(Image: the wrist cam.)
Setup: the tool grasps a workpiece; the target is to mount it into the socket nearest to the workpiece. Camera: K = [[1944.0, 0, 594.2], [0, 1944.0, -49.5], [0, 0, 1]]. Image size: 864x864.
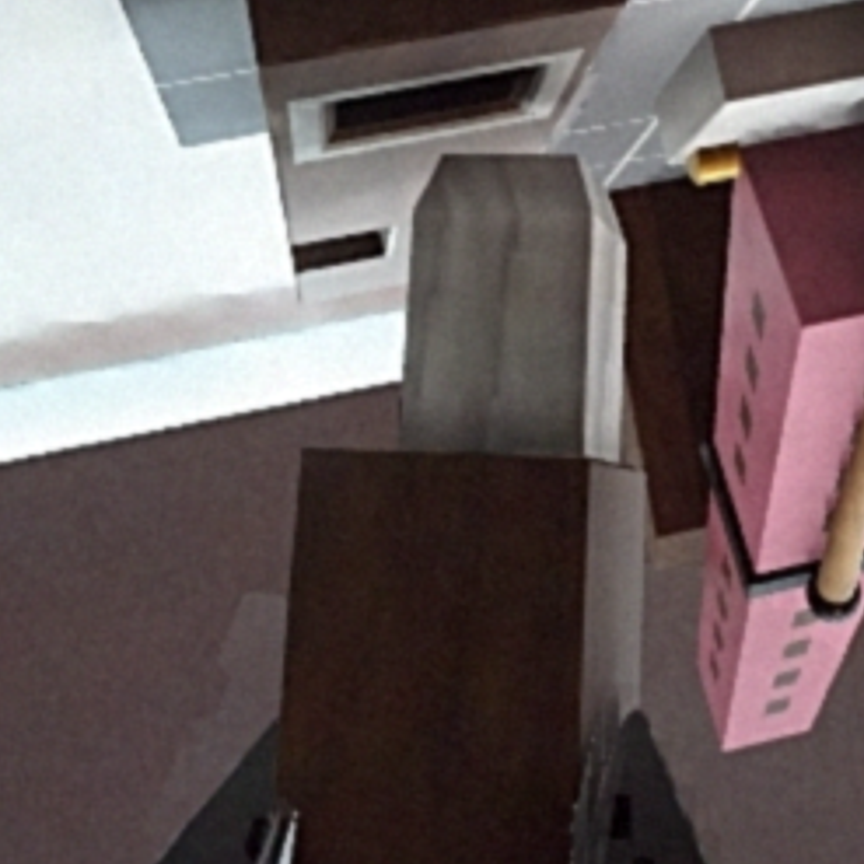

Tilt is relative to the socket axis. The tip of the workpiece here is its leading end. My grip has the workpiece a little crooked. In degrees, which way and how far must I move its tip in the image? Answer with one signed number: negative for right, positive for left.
14°
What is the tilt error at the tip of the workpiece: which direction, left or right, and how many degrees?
Right, 14°
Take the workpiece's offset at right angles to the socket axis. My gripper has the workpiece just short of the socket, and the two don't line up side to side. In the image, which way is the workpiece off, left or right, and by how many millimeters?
Right, 4.7 mm
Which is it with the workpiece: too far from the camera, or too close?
Too far from the camera, 2.5 mm.
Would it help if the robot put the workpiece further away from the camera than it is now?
No
